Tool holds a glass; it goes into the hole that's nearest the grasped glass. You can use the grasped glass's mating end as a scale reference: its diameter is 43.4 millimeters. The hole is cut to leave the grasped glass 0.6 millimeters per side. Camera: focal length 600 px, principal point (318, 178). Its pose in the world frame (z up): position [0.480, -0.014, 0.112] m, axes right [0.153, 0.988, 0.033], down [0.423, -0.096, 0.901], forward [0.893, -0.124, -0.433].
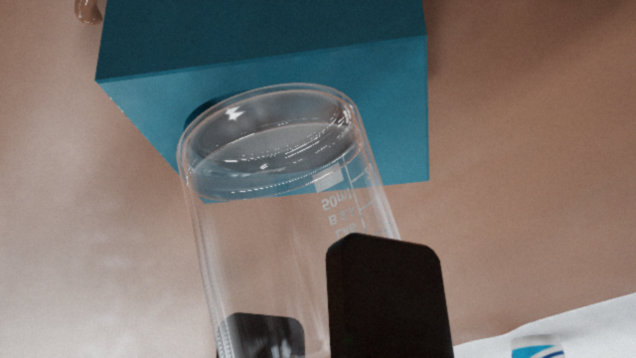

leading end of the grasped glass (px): (265, 123)
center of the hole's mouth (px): (270, 137)
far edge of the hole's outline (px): (269, 174)
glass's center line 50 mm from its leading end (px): (322, 334)
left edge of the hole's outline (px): (183, 136)
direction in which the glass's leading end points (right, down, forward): [-0.27, -0.91, 0.32]
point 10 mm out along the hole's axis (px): (270, 171)
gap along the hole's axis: 5.2 mm
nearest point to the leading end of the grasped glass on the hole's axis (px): (270, 154)
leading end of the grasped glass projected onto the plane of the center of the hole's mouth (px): (265, 104)

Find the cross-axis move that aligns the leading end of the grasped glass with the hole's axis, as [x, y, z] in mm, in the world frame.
[15.3, -2.4, 0.0]

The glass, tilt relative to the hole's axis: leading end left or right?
left

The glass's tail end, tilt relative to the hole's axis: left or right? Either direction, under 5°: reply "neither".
right

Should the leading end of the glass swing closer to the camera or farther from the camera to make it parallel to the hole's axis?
farther

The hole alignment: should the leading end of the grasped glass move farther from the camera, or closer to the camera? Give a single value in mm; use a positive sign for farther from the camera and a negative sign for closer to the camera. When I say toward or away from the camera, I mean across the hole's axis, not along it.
15.5

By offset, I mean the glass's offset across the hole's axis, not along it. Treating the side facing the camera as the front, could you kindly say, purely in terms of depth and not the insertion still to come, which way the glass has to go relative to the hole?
Toward the back

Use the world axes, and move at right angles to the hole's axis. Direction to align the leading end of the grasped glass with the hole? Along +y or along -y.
-y

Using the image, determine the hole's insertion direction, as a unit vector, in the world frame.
[0.00, 0.00, -1.00]

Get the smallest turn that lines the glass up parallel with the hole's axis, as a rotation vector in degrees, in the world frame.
[12, -8, 0]

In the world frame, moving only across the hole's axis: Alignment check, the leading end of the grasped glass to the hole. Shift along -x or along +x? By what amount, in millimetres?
+x, 15.3 mm
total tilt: 15.0°
